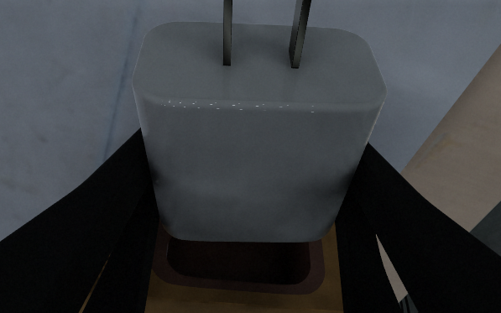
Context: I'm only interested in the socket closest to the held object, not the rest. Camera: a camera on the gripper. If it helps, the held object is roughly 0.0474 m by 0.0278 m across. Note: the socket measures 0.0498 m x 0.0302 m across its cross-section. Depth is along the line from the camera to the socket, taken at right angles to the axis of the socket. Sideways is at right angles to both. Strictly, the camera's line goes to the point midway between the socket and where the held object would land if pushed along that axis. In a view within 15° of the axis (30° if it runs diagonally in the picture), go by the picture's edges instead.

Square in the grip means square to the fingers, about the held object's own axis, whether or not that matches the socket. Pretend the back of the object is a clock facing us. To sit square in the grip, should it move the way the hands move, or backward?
It should move the way the hands move, 2°.
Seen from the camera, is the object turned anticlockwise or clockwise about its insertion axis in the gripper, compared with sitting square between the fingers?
Anticlockwise
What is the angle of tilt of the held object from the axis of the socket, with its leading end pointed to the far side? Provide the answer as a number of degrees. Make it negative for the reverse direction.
-2
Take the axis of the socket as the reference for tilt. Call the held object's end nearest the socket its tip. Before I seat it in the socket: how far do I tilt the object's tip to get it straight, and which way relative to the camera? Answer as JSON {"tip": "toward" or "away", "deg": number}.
{"tip": "away", "deg": 2}
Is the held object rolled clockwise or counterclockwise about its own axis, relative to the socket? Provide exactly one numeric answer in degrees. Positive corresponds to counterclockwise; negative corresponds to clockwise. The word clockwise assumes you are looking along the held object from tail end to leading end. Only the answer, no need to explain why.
1
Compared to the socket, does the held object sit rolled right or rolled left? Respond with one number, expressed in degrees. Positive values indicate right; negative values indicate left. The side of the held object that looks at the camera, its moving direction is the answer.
1
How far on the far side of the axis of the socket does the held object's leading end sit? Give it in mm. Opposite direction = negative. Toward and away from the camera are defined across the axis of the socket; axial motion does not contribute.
-2.8
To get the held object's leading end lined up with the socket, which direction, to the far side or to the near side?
Far side
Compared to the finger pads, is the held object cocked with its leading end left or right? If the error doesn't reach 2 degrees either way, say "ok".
ok
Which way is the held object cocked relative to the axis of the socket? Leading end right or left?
Right
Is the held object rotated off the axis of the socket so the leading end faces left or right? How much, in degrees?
Right, 10 degrees
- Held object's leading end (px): (246, 203)
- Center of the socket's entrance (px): (241, 239)
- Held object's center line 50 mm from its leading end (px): (261, 51)
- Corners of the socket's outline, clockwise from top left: (174, 194), (305, 209), (312, 287), (162, 275)
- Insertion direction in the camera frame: [-0.21, 0.57, 0.79]
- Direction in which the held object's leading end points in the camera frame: [-0.06, 0.65, 0.76]
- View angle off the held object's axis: 36 degrees
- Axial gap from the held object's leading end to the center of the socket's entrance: 27.3 mm
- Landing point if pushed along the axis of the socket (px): (230, 242)
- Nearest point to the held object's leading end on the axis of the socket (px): (258, 199)
